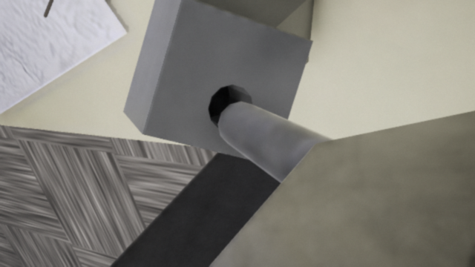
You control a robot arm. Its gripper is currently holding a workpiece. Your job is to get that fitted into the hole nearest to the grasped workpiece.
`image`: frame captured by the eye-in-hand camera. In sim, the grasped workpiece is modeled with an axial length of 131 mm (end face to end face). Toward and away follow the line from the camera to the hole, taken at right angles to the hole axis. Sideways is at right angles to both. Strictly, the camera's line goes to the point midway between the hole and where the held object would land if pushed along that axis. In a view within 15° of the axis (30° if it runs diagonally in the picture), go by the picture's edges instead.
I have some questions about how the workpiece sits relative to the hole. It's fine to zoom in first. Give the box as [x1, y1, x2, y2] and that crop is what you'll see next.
[130, 20, 360, 250]
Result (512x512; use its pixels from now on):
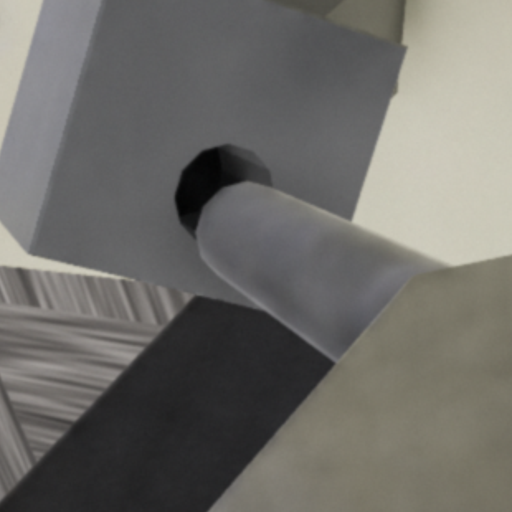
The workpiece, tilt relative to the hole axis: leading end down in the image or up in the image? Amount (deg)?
0°
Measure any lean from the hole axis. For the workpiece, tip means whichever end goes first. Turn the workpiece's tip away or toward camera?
toward
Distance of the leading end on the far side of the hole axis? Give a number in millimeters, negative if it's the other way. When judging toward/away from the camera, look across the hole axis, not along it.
-5.3
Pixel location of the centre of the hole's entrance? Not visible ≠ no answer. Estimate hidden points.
(225, 196)
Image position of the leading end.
(241, 229)
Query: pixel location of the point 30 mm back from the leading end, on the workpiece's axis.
(338, 285)
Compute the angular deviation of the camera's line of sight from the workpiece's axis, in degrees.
19°
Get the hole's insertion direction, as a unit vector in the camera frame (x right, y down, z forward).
[-0.34, -0.22, 0.91]
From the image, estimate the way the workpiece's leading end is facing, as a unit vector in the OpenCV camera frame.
[-0.28, -0.18, 0.94]
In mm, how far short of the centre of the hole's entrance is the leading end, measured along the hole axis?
21.8 mm
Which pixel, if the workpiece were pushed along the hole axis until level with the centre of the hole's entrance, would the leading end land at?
(181, 194)
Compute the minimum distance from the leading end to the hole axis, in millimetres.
5.9 mm
